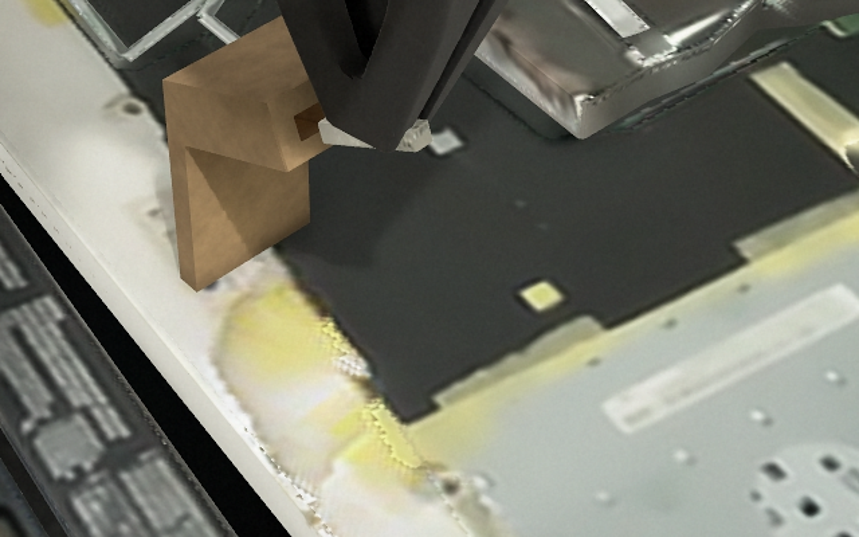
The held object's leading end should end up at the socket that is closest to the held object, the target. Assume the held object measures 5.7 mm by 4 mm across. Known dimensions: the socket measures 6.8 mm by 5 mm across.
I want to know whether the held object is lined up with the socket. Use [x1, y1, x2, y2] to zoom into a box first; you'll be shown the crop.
[270, 30, 460, 220]
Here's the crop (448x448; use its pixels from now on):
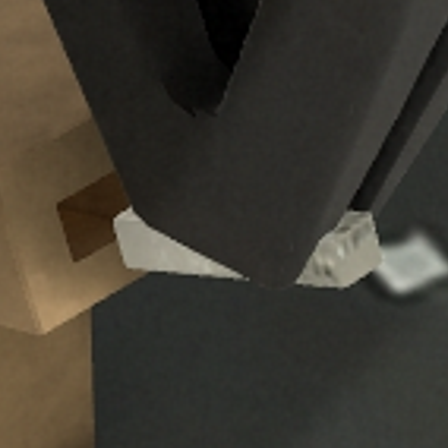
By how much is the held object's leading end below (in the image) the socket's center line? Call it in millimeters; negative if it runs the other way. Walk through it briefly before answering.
Leading end at (140, 227), socket at (98, 214)
Gap along the axis ≈ 4.9 mm
Pushed straight in, it lands at (100, 218)
Its miss has a component of 3.1 px down in the image
Scale that way ≈ 13.39 px/mm
Offset = 3.1 / 13.39 = 0.2 mm
Final answer: 0.2
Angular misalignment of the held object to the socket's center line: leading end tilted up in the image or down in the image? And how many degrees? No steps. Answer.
Down, 5°
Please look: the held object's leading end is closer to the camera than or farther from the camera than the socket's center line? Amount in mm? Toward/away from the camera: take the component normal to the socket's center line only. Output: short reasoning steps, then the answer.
Leading end at (140, 227), socket at (98, 214)
Gap along the axis ≈ 4.9 mm
Pushed straight in, it lands at (100, 218)
Its miss has a component of 2.5 px farther from the camera
Scale that way ≈ 10.5 px/mm
Offset = 2.5 / 10.5 = 0.2 mm
Final answer: Farther, 0.2 mm
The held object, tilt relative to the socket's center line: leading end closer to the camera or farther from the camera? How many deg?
Closer, 8°
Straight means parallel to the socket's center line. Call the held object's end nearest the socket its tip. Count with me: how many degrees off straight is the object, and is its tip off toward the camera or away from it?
8 degrees, toward the camera.
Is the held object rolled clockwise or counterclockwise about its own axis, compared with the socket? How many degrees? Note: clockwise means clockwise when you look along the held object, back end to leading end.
Clockwise, 1°
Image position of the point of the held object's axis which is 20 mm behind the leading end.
(343, 250)
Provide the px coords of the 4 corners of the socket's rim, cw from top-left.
(55, 204), (123, 165), (141, 225), (73, 264)
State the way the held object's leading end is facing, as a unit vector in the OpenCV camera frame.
[-0.76, -0.12, 0.64]
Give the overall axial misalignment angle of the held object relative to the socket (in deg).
9°
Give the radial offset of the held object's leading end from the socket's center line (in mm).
0.3 mm
